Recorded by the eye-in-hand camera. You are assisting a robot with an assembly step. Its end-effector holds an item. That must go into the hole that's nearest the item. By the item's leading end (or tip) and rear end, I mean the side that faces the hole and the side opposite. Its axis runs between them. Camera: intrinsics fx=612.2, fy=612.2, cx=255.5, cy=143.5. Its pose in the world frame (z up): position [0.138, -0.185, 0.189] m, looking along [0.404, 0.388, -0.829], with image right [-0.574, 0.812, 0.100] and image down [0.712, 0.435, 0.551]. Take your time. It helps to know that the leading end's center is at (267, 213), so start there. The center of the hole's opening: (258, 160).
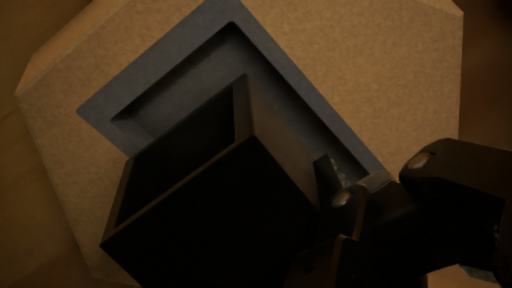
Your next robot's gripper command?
Tilt the item's rear end 9 deg away from the viewer, pivoting on its leading end. Twist it 3 deg anticlockwise, as seen from its rear end. Shift the item 8 mm toward the viewer. Then guide it straight in.
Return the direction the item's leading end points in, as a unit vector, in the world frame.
[0.10, 0.11, -0.99]
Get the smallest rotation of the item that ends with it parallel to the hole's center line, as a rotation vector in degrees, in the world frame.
[-6, 6, 0]
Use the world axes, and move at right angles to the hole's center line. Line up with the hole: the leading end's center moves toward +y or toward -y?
-y
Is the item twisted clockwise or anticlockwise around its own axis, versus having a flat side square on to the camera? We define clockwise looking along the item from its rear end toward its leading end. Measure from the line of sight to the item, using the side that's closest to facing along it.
Anticlockwise
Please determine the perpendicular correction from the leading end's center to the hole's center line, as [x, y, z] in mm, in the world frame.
[-6.1, -5.5, 0.0]
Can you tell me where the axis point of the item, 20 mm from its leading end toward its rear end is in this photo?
(273, 250)
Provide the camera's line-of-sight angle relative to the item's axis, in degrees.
32
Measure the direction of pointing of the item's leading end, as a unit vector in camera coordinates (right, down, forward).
[-0.07, -0.42, 0.90]
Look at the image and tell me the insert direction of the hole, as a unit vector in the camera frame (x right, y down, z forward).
[-0.10, -0.55, 0.83]
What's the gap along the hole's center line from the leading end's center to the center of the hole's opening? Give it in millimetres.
17 mm
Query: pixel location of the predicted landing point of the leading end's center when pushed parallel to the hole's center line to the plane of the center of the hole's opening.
(261, 180)
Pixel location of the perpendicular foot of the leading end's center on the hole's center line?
(264, 192)
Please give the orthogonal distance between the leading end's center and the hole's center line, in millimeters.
8
